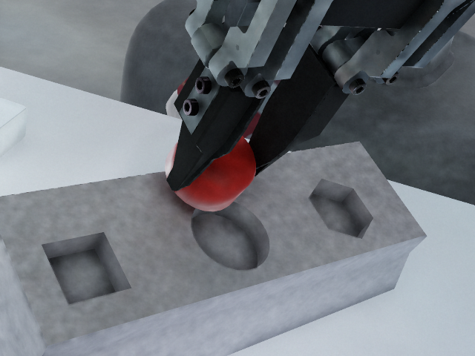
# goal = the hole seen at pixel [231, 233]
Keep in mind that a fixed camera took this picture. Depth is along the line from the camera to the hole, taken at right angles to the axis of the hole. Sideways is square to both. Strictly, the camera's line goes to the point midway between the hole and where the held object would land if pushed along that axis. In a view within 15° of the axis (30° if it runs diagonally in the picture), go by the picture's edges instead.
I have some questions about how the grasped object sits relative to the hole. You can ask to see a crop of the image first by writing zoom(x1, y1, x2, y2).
zoom(80, 70, 310, 300)
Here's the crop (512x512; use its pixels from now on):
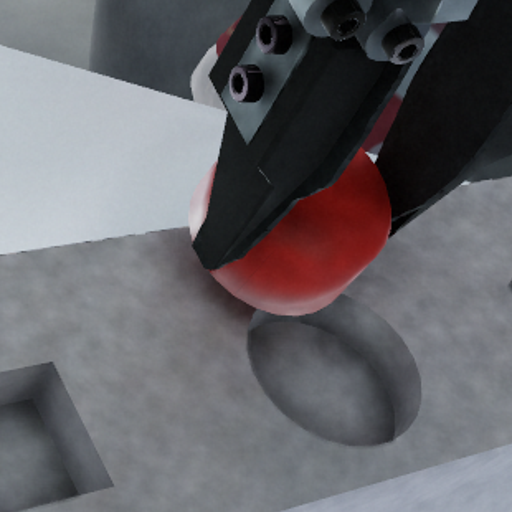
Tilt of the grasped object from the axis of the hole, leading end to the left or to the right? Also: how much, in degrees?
left, 6.1°
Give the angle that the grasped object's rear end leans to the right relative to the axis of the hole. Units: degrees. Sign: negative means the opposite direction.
6.1
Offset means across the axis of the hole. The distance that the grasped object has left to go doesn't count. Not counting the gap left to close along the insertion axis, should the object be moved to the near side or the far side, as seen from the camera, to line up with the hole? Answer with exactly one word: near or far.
near
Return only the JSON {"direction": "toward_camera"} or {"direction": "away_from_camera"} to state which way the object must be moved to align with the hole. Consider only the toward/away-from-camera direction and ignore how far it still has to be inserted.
{"direction": "toward_camera"}
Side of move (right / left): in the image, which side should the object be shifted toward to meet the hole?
Right
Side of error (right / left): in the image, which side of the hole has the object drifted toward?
Left
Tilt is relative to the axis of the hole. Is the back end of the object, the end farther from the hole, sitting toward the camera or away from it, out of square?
Toward the camera
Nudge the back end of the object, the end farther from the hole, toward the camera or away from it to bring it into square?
Away from it
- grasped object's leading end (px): (270, 237)
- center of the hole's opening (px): (335, 364)
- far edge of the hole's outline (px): (371, 308)
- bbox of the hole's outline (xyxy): [246, 287, 422, 446]
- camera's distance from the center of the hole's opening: 29.0 cm
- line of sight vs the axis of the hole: 45.0°
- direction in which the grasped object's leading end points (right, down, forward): [-0.48, 0.51, 0.71]
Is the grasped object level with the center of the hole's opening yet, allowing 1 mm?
no
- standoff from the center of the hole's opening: 6.3 mm
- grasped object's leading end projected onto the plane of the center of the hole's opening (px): (256, 259)
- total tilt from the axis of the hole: 7.7°
